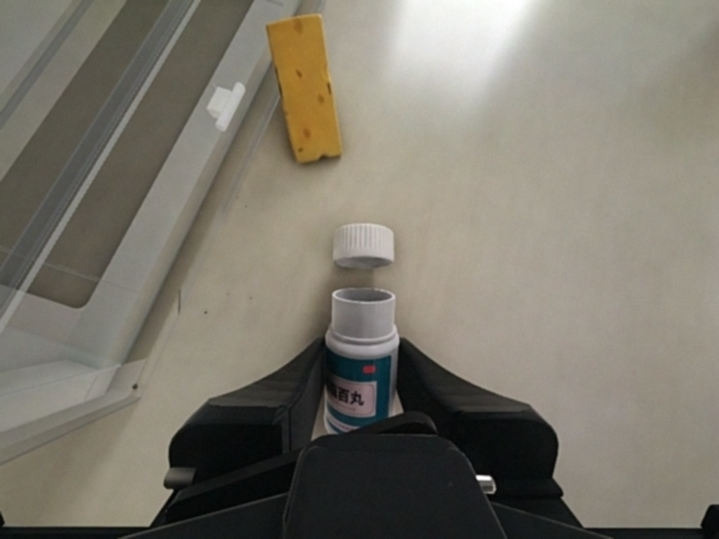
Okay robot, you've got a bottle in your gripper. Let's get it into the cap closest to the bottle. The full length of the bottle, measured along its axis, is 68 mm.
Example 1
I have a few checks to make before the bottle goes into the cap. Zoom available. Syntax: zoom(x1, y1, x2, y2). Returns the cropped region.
zoom(120, 119, 540, 539)
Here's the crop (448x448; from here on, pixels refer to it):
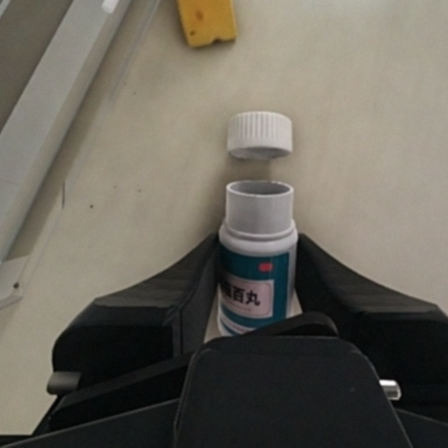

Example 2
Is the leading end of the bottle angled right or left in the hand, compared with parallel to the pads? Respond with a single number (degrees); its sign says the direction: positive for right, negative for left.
0

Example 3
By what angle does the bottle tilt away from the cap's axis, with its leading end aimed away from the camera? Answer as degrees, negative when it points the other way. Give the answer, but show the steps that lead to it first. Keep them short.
If it were straight, the bottle would be seen about 87° from end-on
It's seen about 103° from end-on
Its back end leans 103 - 87 = 16° farther from the camera, so its leading end points closer to the camera
Final answer: -16

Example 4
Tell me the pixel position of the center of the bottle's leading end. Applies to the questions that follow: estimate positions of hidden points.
(259, 187)

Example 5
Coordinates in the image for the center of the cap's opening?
(259, 153)

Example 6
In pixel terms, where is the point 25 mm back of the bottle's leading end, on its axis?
(258, 239)

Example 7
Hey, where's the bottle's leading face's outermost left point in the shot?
(226, 186)

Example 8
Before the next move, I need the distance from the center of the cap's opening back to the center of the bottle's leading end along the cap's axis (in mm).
19.6

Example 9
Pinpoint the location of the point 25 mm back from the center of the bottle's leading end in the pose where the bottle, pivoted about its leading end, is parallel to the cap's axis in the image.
(259, 244)

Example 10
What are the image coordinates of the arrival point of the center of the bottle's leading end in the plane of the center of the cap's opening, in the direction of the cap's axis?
(260, 145)
